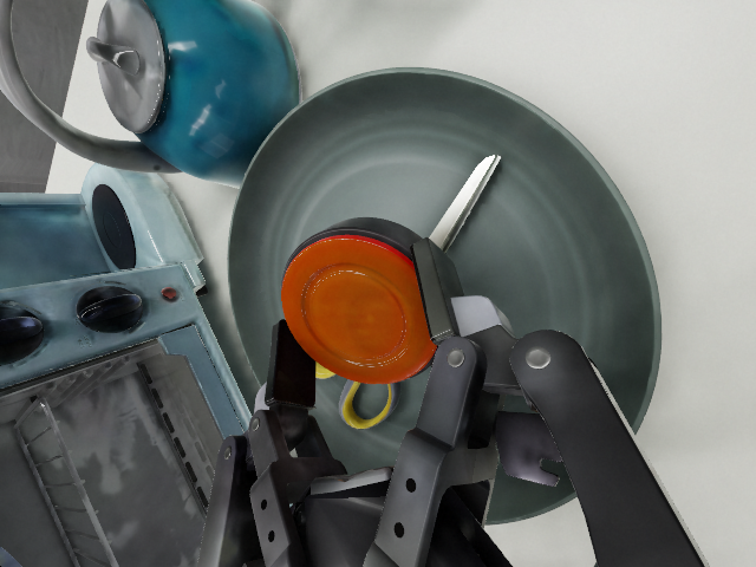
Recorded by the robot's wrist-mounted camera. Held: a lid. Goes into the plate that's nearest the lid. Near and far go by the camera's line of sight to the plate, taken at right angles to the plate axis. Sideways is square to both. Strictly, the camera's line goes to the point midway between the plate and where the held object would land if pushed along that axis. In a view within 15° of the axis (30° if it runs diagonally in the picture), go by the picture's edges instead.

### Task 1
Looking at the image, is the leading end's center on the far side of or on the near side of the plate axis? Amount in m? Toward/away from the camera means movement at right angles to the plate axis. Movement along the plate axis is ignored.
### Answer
near side, 0.0265 m

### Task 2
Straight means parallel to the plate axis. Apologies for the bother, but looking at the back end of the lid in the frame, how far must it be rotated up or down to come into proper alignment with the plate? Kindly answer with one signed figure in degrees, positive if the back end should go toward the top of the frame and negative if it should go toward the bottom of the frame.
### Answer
+14.8°

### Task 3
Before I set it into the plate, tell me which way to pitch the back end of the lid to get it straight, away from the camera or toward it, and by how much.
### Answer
Away from the camera by 4.9°

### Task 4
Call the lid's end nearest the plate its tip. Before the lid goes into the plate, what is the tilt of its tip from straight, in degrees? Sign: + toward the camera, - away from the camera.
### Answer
-4.9°

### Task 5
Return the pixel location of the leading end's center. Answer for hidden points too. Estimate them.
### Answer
[373, 294]

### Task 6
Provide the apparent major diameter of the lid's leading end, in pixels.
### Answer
158 px

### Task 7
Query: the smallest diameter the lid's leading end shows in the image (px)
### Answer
133 px

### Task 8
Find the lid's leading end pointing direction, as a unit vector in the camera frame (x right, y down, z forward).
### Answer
[0.30, -0.40, 0.87]

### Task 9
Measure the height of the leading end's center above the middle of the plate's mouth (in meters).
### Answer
0.0192 m

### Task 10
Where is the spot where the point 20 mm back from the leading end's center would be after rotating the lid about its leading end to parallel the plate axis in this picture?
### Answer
[348, 306]

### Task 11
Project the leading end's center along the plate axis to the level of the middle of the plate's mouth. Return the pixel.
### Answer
[391, 285]
